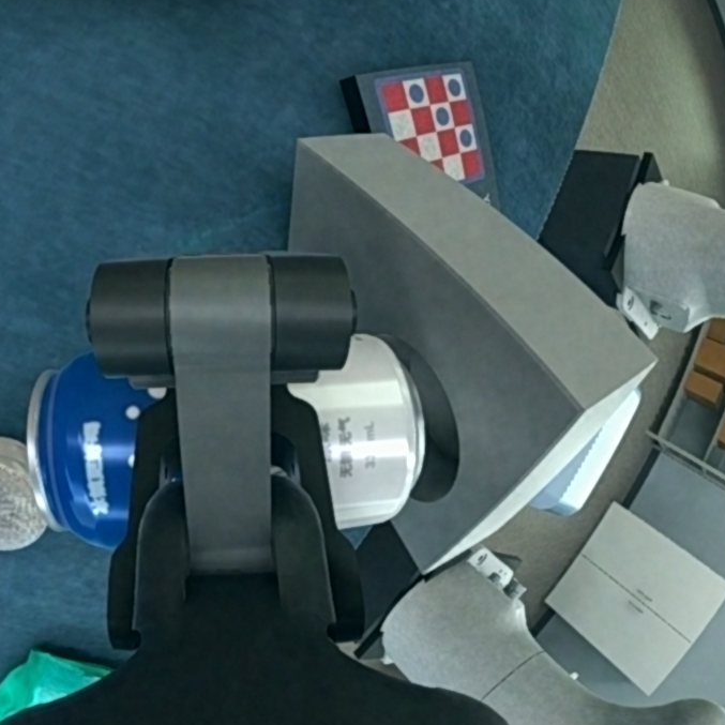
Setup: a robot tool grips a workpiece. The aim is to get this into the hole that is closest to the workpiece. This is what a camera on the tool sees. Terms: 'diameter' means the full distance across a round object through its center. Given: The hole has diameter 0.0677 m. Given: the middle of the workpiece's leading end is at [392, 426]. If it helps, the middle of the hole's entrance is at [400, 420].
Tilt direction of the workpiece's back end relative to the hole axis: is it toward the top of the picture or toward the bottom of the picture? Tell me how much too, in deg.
Up, 14°
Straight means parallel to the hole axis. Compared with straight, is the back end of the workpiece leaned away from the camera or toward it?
Away from the camera
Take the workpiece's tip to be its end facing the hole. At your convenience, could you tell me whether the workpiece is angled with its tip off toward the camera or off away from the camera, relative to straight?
Toward
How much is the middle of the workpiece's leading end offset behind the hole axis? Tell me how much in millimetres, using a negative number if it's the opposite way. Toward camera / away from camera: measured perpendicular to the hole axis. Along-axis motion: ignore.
-11.3
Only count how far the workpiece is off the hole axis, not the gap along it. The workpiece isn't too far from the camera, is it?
No, it isn't.
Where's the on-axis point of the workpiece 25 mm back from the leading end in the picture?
[324, 432]
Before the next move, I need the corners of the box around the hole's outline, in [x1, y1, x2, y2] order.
[353, 334, 459, 502]
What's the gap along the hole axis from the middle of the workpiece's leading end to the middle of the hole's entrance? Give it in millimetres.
10.4 mm
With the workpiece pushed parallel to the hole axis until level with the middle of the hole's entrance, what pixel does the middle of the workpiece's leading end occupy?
[415, 416]
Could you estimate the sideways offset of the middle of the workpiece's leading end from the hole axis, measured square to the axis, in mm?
11.3 mm
